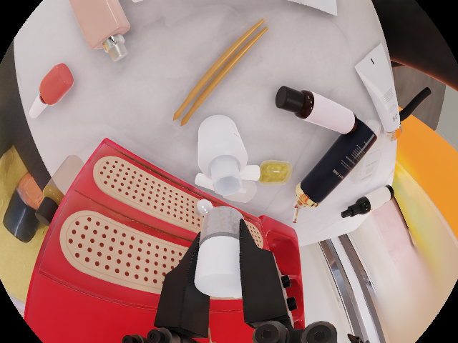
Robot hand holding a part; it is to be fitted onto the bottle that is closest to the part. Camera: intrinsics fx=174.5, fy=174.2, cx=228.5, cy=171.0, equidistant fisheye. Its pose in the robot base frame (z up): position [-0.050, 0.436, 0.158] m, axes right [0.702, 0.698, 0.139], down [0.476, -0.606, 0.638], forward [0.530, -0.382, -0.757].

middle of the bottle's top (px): (227, 185)
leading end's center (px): (223, 221)
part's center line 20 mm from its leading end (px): (223, 246)
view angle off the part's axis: 41°
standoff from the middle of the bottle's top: 21 mm
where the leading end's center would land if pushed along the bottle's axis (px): (219, 196)
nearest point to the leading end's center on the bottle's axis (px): (232, 211)
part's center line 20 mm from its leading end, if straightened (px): (228, 251)
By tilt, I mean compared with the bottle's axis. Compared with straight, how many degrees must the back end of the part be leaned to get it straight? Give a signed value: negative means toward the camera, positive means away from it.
+17°
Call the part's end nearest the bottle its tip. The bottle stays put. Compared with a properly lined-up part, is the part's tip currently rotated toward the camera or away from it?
The tip is rotated 17° away from the camera.
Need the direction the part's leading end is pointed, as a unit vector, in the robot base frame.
[0.28, -0.11, -0.95]
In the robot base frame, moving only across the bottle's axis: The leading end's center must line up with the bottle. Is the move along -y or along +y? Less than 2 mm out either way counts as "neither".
+y
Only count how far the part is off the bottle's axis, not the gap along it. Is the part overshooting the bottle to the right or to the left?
left
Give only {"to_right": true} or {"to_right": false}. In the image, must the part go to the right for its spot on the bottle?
{"to_right": true}
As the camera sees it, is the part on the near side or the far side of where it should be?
the far side
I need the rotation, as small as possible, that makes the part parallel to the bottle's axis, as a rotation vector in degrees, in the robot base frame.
[6, 17, 0]
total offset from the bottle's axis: 11 mm
